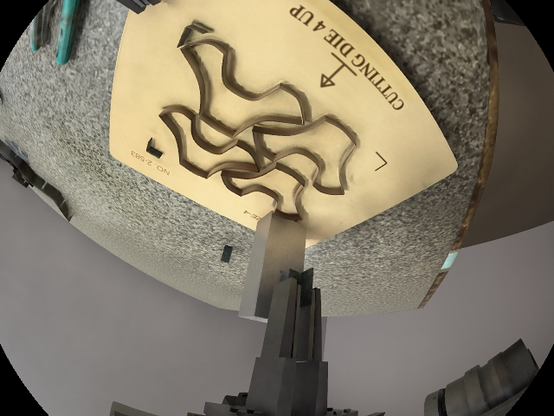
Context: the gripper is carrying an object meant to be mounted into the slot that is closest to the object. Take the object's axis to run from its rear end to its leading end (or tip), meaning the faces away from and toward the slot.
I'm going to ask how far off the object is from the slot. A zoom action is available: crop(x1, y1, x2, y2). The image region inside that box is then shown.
crop(220, 250, 320, 350)
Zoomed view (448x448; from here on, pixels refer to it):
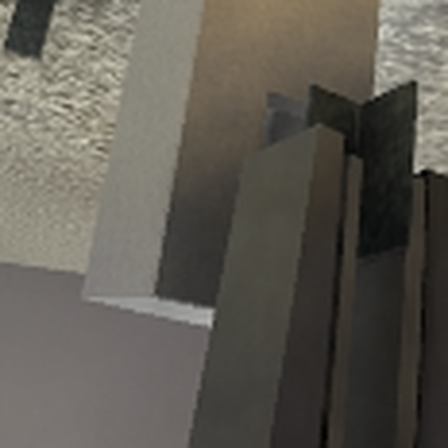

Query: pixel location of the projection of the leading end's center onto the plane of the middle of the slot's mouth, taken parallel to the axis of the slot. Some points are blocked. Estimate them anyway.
(243, 195)

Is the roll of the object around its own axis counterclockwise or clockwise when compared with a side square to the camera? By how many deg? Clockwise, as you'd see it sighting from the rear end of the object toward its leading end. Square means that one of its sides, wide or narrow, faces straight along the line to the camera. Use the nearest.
Clockwise, 34.5 degrees

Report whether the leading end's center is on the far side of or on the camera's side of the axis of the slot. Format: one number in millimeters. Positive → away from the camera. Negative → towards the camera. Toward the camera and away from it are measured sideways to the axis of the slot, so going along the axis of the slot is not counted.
-9.1

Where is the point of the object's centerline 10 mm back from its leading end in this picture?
(377, 157)

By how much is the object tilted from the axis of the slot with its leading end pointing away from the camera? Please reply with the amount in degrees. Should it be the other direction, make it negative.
-3.4

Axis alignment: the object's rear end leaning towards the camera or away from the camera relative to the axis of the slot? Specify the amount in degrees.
Away, 3.4 degrees

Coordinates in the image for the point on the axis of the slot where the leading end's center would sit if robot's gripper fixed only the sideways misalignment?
(376, 163)

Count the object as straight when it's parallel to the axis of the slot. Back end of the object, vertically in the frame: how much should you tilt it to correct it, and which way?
5.5°, down

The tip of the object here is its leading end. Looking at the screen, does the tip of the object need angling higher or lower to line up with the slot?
Higher

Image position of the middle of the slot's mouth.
(290, 183)

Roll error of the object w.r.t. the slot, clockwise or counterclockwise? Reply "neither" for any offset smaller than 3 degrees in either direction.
Clockwise

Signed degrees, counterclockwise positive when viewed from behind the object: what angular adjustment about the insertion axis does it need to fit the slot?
+4.4

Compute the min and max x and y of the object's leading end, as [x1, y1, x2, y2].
[289, 84, 360, 271]

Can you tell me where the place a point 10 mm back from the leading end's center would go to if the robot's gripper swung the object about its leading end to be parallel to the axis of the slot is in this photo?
(376, 164)

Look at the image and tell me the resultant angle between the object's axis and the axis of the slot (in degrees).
6.5 degrees
